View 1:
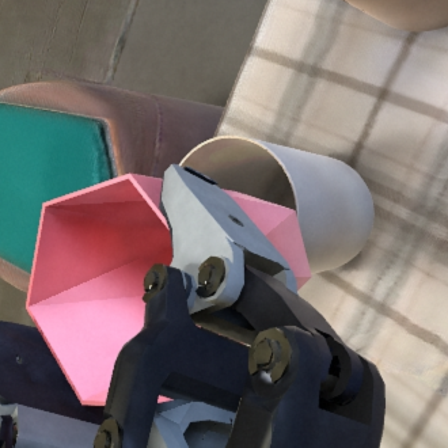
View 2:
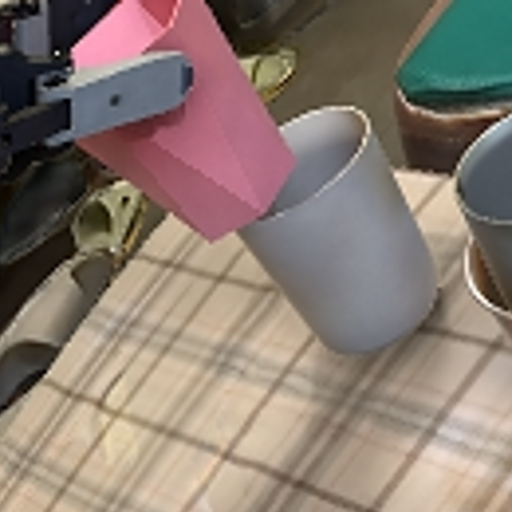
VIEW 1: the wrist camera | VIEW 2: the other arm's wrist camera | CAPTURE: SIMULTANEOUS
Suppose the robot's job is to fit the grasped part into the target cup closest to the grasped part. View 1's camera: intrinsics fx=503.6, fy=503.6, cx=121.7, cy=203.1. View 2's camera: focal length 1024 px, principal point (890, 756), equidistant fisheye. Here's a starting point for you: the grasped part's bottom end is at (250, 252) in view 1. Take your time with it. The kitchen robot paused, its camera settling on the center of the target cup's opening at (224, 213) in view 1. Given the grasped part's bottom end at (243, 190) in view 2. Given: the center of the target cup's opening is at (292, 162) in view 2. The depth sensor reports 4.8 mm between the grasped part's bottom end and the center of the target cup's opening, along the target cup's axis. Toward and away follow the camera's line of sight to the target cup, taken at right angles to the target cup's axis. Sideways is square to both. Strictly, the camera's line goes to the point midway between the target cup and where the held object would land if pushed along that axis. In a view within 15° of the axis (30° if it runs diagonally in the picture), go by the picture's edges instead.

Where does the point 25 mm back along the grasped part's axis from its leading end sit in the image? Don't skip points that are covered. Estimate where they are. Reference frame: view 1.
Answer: (222, 260)
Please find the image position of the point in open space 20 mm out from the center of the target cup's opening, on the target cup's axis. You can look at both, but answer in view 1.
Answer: (199, 213)
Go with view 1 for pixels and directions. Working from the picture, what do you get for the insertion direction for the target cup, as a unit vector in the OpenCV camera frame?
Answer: [0.70, 0.02, 0.71]
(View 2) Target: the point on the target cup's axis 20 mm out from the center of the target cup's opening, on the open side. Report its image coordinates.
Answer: (273, 130)
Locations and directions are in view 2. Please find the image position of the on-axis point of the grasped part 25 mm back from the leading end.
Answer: (211, 154)
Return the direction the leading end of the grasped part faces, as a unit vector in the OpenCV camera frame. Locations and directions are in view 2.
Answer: [0.08, 0.19, 0.98]
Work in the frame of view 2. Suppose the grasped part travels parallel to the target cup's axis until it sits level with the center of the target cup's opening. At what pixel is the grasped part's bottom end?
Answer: (248, 198)
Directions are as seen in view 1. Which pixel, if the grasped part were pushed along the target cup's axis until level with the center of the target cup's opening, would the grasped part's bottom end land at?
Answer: (256, 252)
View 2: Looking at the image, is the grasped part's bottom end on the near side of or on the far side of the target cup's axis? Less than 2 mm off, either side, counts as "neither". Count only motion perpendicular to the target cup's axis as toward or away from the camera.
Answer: Near side
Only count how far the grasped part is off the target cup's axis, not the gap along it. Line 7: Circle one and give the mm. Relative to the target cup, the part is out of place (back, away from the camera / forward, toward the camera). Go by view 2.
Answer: Forward, toward the camera, 3 mm
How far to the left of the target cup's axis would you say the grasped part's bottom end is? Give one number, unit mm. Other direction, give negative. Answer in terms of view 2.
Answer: 23
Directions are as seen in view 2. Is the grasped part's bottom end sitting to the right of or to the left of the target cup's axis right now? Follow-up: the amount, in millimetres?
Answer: 23 mm left
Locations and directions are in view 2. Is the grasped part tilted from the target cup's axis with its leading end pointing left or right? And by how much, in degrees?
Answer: 6° right
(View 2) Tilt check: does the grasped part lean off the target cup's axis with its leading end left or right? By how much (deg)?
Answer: 6° right
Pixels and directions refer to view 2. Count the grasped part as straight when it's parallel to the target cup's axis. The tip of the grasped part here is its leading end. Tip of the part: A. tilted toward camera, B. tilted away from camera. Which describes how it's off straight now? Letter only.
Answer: B
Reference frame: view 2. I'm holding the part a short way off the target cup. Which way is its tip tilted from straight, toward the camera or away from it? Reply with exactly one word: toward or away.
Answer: away
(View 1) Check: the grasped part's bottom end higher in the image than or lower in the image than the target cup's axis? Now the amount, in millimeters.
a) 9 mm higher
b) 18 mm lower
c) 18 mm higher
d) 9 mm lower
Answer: b
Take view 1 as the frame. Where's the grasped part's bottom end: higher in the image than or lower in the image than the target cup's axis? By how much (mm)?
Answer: 18 mm lower
